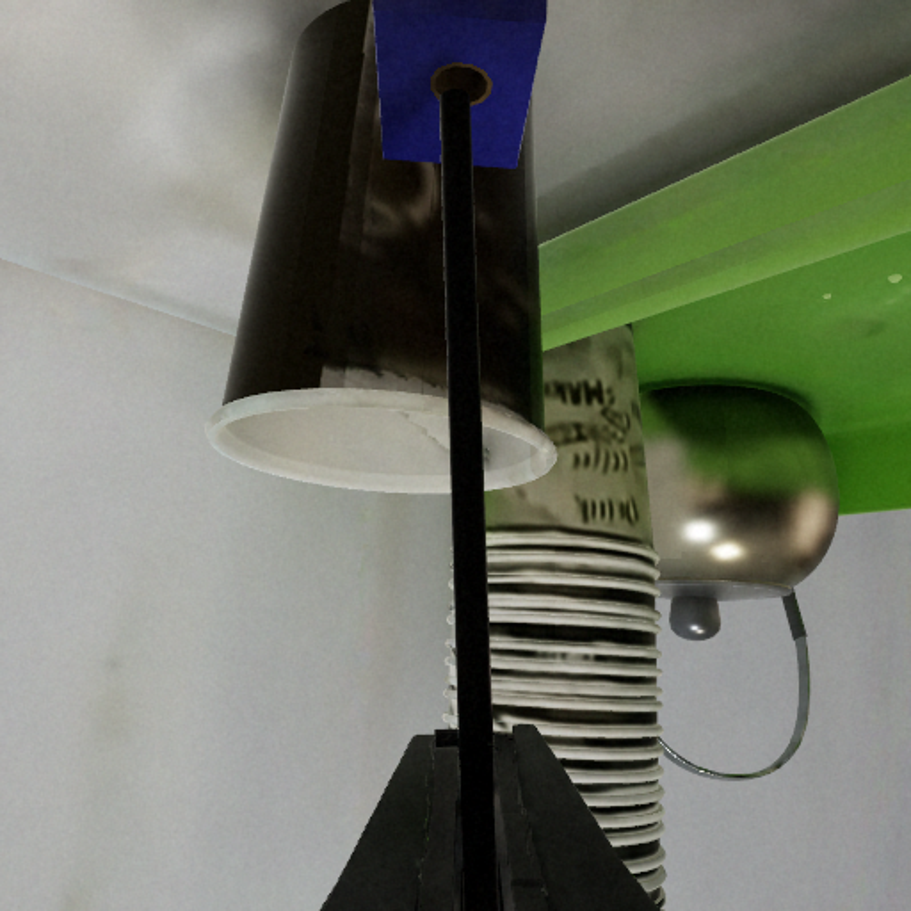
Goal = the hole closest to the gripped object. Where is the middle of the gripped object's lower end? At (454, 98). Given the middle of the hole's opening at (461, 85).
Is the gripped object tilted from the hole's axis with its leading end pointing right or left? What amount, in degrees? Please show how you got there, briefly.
Leading end at (454, 98)
50 mm back along its center line: (466, 462)
If it were straight, that would be at (432, 453)
The difference has a component of 35.3 px right
At about 8.12 px/mm, that's 35.3 / 8.12 = 4.3 mm
Its back end leans asin(4.3 / 50) = 5° that way, so its leading end points left
Answer: left, 5°
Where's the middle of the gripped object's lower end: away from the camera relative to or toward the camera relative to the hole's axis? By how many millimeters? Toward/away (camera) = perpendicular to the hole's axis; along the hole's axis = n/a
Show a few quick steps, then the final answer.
Leading end at (454, 98), hole at (461, 85)
Gap along the axis ≈ 6.9 mm
Pushed straight in, it lands at (457, 55)
Its miss has a component of 29.9 px toward the camera
Scale that way ≈ 5.06 px/mm
Offset = 29.9 / 5.06 = 5.9 mm
Answer: toward, 5.9 mm
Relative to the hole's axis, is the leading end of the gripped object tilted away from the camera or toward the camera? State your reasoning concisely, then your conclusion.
If it were straight, the gripped object would be seen about 51° from end-on
It's seen about 57° from end-on
Its back end leans 57 - 51 = 6° away from the camera, so its leading end points toward the camera
Answer: toward
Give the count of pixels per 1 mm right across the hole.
6.9
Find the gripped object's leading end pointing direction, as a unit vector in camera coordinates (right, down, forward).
[-0.03, -0.99, 0.15]
